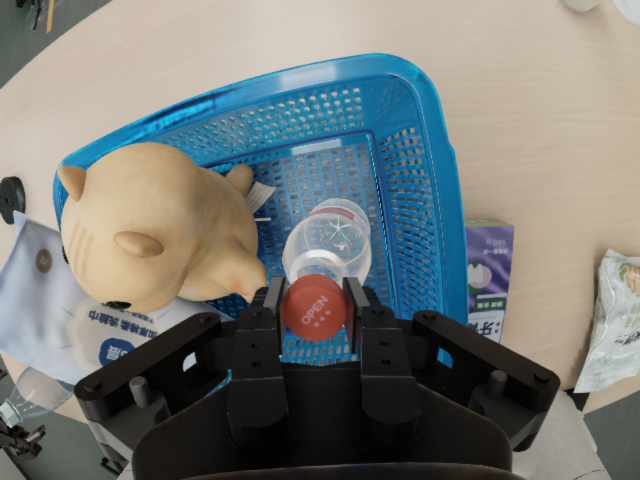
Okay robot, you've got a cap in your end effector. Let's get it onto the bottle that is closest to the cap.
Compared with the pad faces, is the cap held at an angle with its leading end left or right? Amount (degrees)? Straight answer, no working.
0°
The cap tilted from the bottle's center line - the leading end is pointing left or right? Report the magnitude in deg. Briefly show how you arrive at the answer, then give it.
Leading end at (315, 302)
10 mm back along its center line: (315, 310)
If it were straight, that would be at (311, 310)
The difference has a component of 3.2 px right
At about 2.19 px/mm, that's 3.2 / 2.19 = 1.5 mm
Its tail end leans asin(1.5 / 10) = 9° that way, so its leading end points left
Answer: left, 9°
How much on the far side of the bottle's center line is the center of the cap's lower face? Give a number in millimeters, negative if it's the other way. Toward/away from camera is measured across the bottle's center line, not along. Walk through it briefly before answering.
Leading end at (315, 302), bottle at (319, 278)
Gap along the axis ≈ 18.2 mm
Pushed straight on, it lands at (319, 288)
Its miss has a component of 8.7 px away from the camera
Scale that way ≈ 1.72 px/mm
Offset = 8.7 / 1.72 = 5.1 mm
Answer: 5.1
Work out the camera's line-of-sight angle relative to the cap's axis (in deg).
23°
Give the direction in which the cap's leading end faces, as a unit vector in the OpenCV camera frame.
[-0.03, -0.20, 0.98]
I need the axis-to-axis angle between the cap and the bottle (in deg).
9°
